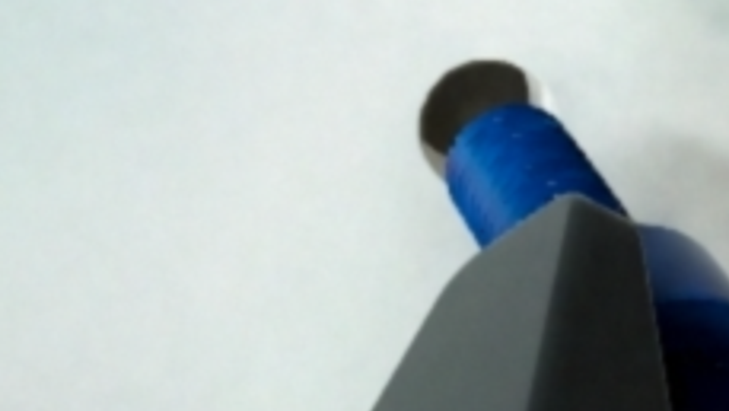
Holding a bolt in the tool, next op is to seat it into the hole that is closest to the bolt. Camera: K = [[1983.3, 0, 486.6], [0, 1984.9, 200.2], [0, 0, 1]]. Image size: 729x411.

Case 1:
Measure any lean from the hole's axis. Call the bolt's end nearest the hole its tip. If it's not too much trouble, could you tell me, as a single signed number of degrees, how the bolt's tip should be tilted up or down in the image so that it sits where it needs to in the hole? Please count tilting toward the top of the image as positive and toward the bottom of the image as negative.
-16°
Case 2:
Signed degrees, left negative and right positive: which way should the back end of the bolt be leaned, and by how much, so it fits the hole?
-10°
